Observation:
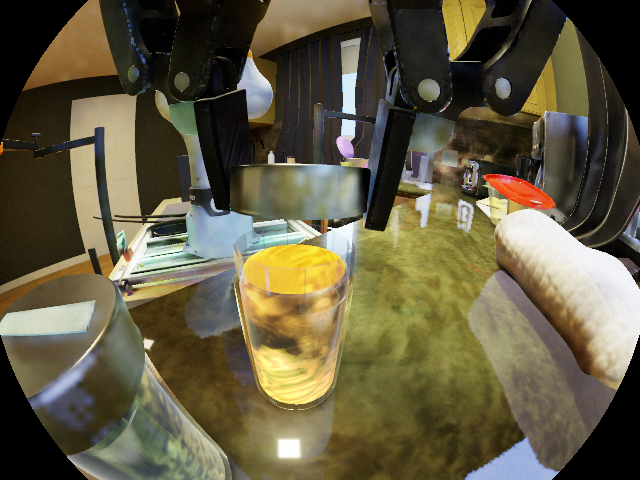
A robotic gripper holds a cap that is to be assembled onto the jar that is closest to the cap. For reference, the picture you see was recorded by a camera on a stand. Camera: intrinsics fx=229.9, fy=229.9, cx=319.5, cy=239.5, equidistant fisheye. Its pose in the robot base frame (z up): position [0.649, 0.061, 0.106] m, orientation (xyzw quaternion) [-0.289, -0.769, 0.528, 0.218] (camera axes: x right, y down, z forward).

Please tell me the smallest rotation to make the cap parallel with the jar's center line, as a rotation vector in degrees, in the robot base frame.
[-1, 2, 0]
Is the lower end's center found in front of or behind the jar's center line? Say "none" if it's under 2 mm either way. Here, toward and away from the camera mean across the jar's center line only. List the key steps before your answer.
Lower end at (298, 204), jar at (293, 240)
Gap along the axis ≈ 11.0 mm
Pushed straight on, it lands at (298, 235)
Its miss has a component of 4.5 px away from the viewer
Scale that way ≈ 1.03 px/mm
Offset = 4.5 / 1.03 = 4.4 mm
So: behind
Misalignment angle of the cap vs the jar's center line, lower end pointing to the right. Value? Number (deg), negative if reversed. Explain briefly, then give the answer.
Lower end at (298, 204)
10 mm back along its center line: (299, 173)
If it were straight, that would be at (299, 173)
The difference has a component of 0.5 px to the right
At about 3.12 px/mm, that's 0.5 / 3.12 = 0.2 mm
Its upper end leans asin(0.2 / 10) = 1° that way, so its lower end points to the left
So: -1
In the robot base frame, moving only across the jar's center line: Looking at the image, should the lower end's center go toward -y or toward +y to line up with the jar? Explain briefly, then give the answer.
Move to the right ≈ -1.6 mm, along [-0.80, 0.60, 0.00]
Move away from the viewer ≈ -4.4 mm, along [-0.60, -0.80, 0.00]
y: -1.6 × 0.6 + -4.4 × -0.8 = 2.6 mm
So: +y
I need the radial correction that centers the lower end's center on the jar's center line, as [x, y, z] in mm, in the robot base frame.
[4.0, 2.6, 0.0]
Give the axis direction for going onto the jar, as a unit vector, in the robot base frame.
[0.00, 0.00, -1.00]
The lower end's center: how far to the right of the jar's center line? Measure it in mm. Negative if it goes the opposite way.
1.6
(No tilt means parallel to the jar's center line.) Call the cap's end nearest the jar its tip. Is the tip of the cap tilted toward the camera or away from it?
toward
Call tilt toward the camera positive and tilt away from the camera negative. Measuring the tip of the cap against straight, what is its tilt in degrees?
+2°
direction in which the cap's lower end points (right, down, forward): [-0.04, 0.95, 0.31]
